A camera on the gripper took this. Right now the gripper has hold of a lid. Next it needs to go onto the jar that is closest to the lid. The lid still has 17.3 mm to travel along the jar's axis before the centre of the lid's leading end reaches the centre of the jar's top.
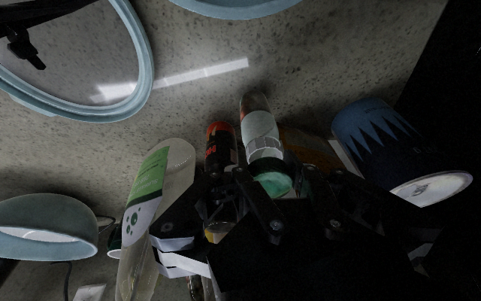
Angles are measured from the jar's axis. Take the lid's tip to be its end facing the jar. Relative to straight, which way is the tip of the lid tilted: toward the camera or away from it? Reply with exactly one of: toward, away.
away

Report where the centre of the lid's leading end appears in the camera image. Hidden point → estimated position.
(266, 172)

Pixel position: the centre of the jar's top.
(265, 159)

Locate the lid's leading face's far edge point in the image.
(269, 186)

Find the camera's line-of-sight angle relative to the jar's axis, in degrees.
51

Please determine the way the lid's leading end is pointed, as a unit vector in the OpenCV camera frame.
[-0.05, -0.65, 0.76]

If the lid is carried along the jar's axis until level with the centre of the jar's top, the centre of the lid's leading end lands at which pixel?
(263, 158)

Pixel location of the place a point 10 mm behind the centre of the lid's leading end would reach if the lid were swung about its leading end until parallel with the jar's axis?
(268, 182)

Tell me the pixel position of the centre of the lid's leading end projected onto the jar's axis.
(268, 173)

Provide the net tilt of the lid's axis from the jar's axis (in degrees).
7
